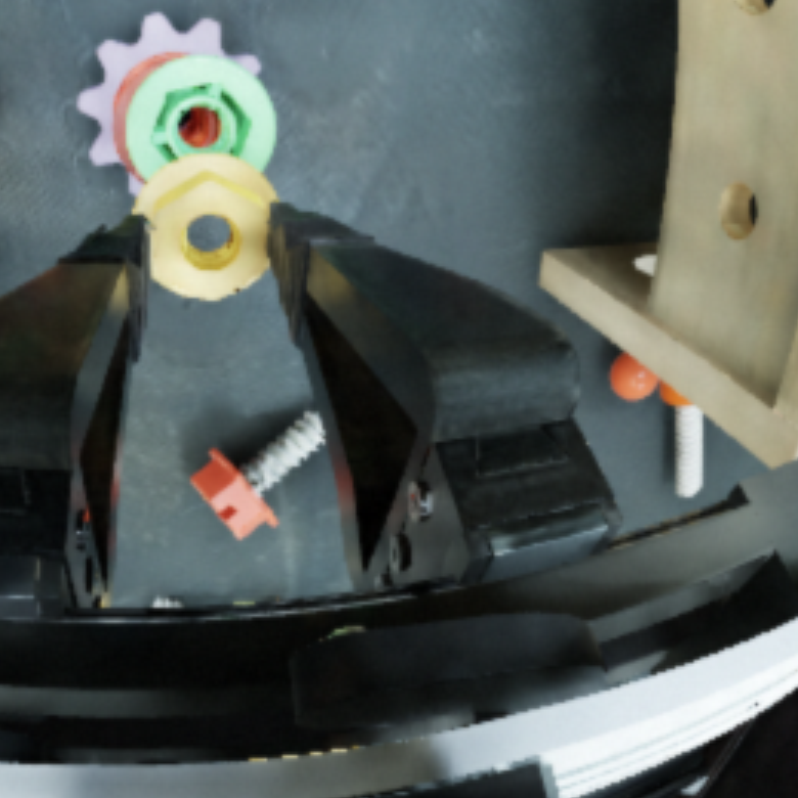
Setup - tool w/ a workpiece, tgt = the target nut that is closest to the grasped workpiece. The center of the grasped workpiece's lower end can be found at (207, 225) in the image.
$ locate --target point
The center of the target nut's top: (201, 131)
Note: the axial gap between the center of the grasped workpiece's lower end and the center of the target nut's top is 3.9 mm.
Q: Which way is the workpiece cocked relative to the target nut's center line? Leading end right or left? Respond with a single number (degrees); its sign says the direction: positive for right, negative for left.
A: 1
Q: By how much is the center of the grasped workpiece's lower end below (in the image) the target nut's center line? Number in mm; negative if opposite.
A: 21.2
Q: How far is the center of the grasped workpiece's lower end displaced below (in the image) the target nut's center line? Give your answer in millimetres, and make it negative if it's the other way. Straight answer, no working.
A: 21.2
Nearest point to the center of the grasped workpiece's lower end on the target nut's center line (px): (202, 134)
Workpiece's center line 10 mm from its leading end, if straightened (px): (210, 239)
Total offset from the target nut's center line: 21.2 mm
